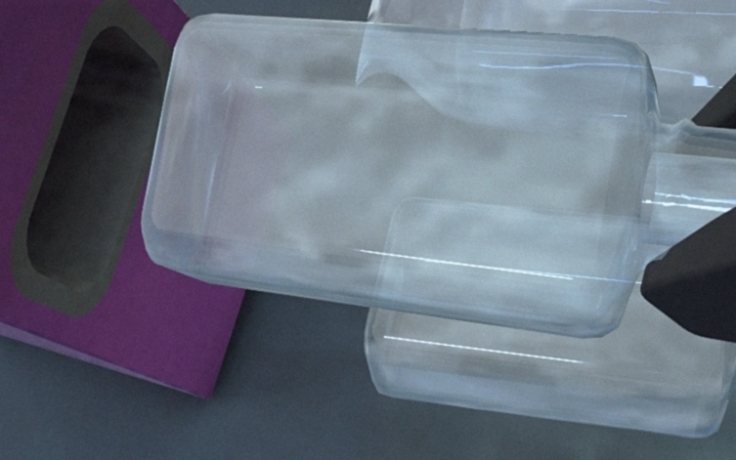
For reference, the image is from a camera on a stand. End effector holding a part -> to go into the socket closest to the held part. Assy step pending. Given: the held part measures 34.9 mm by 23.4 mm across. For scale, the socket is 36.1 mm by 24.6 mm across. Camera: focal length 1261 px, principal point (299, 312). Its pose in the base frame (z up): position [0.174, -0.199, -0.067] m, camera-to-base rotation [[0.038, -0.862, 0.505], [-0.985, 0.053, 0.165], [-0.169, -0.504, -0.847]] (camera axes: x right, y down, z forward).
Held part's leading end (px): (188, 149)
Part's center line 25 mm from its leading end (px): (357, 167)
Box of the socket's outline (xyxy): [27, 25, 162, 290]
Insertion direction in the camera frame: [-0.91, -0.25, 0.33]
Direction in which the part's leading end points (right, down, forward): [-0.92, -0.14, 0.37]
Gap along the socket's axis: 13 mm
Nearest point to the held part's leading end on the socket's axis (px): (182, 183)
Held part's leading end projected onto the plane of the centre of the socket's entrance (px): (104, 129)
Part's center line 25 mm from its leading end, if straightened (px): (355, 189)

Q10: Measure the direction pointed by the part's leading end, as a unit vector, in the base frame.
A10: [0.28, 0.96, -0.09]

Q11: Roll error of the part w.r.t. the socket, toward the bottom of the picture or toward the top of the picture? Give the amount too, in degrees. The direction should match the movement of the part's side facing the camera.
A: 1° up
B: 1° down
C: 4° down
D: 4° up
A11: C

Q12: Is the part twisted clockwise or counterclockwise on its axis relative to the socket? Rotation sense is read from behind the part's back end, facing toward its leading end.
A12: Counterclockwise

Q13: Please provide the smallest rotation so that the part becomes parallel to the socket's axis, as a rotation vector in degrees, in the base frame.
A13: [5, -2, -4]

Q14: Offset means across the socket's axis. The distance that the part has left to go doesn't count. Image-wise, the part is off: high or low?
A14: High

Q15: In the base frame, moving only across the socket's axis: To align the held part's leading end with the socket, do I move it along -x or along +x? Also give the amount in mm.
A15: 4 mm -x

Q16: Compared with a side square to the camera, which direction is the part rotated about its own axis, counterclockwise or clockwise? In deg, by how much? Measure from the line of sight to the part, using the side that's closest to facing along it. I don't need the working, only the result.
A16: 12° clockwise

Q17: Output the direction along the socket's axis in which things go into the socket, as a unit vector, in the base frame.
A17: [0.35, 0.94, 0.00]

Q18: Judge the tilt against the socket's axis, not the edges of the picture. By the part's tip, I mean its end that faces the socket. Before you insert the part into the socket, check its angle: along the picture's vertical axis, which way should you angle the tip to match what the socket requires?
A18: Up
